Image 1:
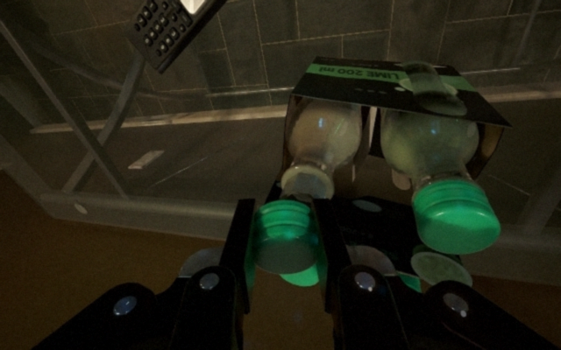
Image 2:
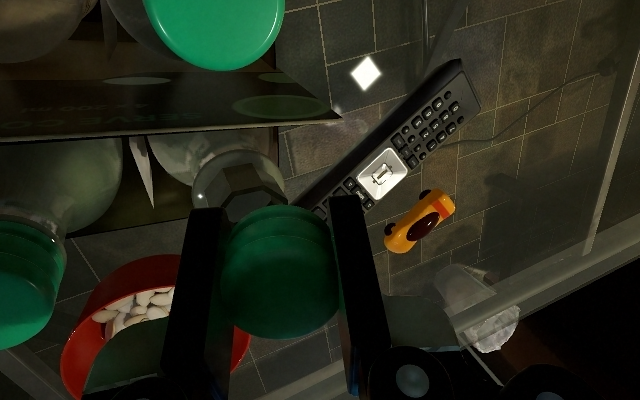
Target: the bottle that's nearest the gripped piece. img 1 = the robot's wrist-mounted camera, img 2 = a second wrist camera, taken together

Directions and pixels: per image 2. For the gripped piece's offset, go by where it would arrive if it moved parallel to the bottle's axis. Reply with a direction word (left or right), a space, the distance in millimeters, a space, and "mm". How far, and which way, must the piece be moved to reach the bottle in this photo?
left 3.4 mm
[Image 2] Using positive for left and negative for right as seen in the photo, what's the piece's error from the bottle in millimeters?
-3.4 mm
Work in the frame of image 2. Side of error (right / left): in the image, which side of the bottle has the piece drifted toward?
Right
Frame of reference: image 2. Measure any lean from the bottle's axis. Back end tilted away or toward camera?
toward
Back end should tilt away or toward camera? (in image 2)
away
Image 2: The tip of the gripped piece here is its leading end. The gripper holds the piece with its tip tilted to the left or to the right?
The tip is tilted to the right.
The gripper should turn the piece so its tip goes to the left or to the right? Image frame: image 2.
So the tip goes to the left.
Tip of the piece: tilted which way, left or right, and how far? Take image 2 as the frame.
15° to the right
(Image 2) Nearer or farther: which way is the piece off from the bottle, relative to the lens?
Farther
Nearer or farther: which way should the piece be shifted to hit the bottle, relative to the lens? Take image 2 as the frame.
Nearer
